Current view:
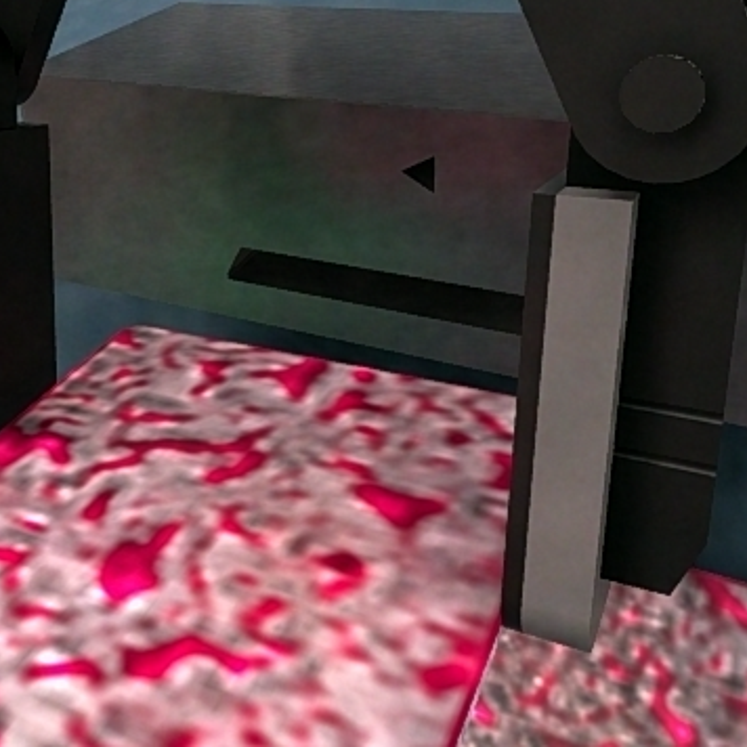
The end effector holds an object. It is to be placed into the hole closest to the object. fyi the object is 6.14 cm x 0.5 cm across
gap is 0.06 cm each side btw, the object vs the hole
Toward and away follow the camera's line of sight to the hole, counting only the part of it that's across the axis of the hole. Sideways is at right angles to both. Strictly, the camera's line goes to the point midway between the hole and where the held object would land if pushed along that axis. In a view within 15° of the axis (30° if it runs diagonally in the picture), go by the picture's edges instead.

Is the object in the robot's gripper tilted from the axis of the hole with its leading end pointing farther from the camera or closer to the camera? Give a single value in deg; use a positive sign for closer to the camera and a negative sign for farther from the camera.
-1

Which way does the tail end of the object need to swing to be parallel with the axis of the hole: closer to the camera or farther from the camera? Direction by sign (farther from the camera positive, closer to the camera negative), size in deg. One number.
1

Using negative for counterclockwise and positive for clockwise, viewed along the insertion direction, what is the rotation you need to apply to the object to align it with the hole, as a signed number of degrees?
+2°

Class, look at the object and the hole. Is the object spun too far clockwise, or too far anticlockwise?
anticlockwise
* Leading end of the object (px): (321,369)
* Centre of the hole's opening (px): (419,297)
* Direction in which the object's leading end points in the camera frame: [0.52, -0.39, 0.76]
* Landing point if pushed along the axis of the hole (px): (389,282)
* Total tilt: 1°
